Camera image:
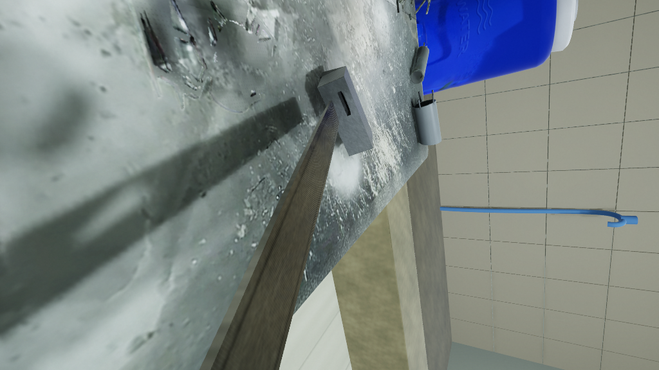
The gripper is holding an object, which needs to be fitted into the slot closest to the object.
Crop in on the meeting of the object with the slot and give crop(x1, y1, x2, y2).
crop(280, 60, 380, 160)
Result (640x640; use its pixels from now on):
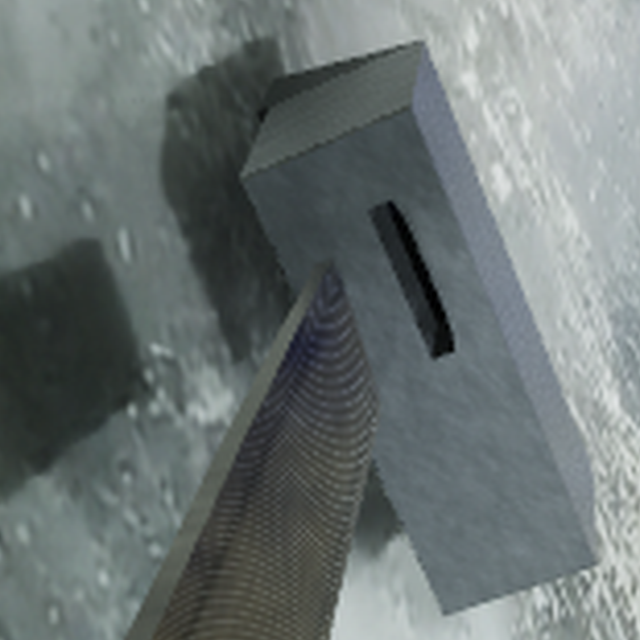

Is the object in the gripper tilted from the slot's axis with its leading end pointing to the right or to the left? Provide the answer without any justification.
right

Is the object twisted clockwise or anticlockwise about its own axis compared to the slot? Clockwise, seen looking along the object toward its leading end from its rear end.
clockwise

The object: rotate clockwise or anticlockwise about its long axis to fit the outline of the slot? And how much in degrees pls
5.7° anticlockwise

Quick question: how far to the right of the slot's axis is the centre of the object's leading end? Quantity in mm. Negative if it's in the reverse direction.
-6

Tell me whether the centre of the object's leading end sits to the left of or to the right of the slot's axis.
left

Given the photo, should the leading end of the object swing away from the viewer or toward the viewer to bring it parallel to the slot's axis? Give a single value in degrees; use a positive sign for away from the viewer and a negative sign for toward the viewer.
-2.3
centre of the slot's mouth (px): (415, 281)
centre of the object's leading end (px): (351, 338)
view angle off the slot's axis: 20.5°
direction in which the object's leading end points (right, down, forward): [0.13, -0.55, 0.82]
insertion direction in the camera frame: [0.10, -0.59, 0.80]
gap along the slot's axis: 22 mm
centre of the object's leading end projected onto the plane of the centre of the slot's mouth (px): (366, 266)
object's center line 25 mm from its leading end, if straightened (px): (329, 441)
